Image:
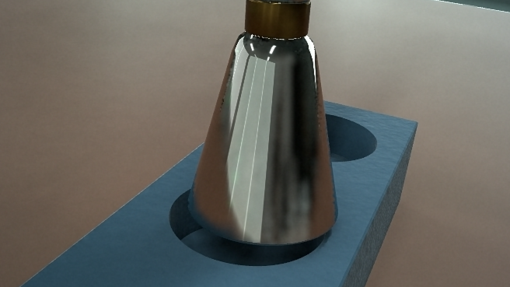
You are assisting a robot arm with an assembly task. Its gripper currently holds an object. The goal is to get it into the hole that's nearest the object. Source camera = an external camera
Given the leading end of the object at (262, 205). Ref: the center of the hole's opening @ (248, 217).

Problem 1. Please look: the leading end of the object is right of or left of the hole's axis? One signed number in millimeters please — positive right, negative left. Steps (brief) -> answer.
Leading end at (262, 205), hole at (248, 217)
Gap along the axis ≈ 3.6 mm
Pushed straight in, it lands at (261, 215)
Its miss has a component of 13.4 px right
Scale that way ≈ 3.27 px/mm
Offset = 13.4 / 3.27 = 4.1 mm
Answer: 4.1

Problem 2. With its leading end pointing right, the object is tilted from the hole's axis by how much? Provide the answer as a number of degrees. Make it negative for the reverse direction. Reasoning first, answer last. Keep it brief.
Leading end at (262, 205)
50 mm back along its center line: (275, 41)
If it were straight, that would be at (280, 44)
The difference has a component of 5.3 px left
At about 3.74 px/mm, that's 5.3 / 3.74 = 1.4 mm
Its rear end leans asin(1.4 / 50) = 2° that way, so its leading end points right
Answer: 2

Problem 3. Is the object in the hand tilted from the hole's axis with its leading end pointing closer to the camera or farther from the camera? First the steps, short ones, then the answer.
If it were straight, the object would be seen about 59° from end-on
It's seen about 62° from end-on
Its rear end leans 62 - 59 = 3° farther from the camera, so its leading end points closer to the camera
Answer: closer

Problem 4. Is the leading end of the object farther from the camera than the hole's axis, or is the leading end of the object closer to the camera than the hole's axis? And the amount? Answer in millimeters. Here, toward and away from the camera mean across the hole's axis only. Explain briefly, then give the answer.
Leading end at (262, 205), hole at (248, 217)
Gap along the axis ≈ 3.6 mm
Pushed straight in, it lands at (261, 215)
Its miss has a component of 3.5 px farther from the camera
Scale that way ≈ 1.76 px/mm
Offset = 3.5 / 1.76 = 2.0 mm
Answer: farther, 2.0 mm

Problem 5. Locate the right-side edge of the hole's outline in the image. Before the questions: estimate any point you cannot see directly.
(326, 225)

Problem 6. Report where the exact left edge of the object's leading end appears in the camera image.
(188, 199)

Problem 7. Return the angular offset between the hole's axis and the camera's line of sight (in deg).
57°
